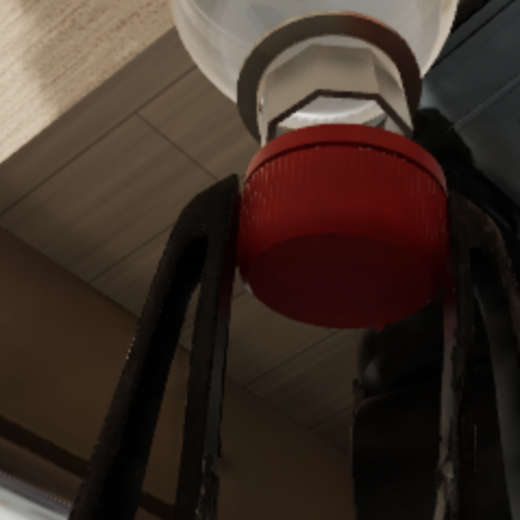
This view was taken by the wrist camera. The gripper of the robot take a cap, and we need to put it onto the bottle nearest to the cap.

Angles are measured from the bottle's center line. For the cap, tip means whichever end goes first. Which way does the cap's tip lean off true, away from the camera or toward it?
Toward
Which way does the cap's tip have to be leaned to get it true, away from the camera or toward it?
Away
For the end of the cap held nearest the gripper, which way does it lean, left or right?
left
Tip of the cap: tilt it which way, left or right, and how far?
9° to the left
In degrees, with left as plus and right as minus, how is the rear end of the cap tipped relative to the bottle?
+9°
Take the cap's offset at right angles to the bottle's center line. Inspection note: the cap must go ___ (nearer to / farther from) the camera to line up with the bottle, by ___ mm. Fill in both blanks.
Farther from, 1.8 mm
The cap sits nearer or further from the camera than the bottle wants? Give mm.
Nearer, 1.8 mm.
